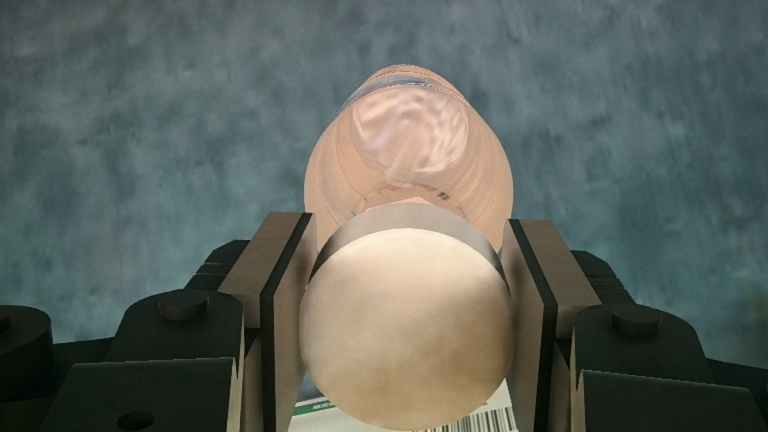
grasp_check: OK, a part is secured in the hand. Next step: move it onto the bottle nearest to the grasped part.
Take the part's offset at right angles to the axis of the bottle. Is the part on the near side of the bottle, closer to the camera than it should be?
Yes
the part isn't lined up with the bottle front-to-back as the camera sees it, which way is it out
forward, toward the camera
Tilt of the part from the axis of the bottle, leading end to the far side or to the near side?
Near side
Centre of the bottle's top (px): (408, 262)
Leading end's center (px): (407, 297)
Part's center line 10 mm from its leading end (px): (407, 324)
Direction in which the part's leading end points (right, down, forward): [0.03, -0.28, 0.96]
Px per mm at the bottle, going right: 5.5
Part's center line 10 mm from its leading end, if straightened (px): (407, 320)
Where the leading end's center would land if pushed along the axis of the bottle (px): (407, 254)
